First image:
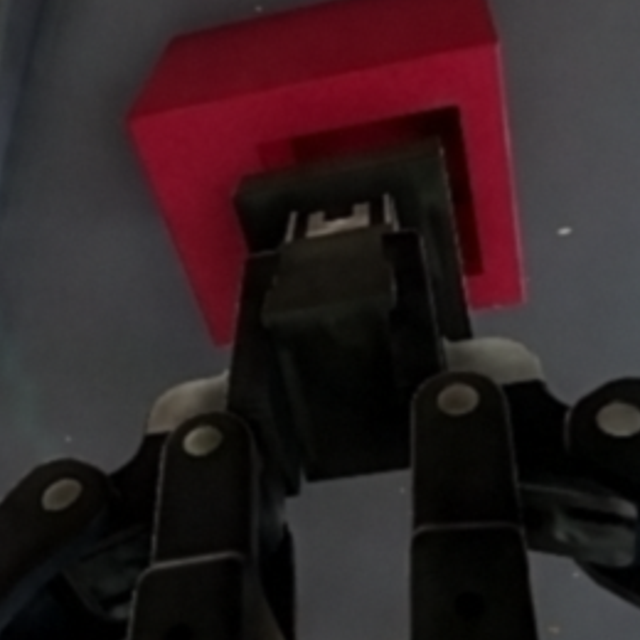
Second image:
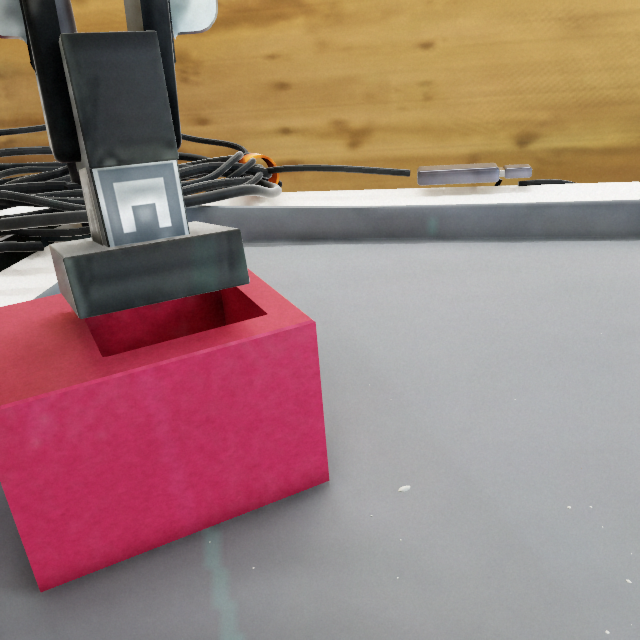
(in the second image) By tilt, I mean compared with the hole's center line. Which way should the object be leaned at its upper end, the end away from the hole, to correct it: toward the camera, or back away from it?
Toward the camera
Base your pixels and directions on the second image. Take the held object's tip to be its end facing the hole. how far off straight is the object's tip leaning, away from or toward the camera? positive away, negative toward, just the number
-10°
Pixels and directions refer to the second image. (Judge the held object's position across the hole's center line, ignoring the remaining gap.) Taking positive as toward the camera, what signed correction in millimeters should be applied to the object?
-3.8 mm
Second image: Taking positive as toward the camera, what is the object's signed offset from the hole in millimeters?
+3.8 mm
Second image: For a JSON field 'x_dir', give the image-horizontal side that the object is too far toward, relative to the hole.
left
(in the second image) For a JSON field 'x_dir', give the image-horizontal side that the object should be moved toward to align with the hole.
right
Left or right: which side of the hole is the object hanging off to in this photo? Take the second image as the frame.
left
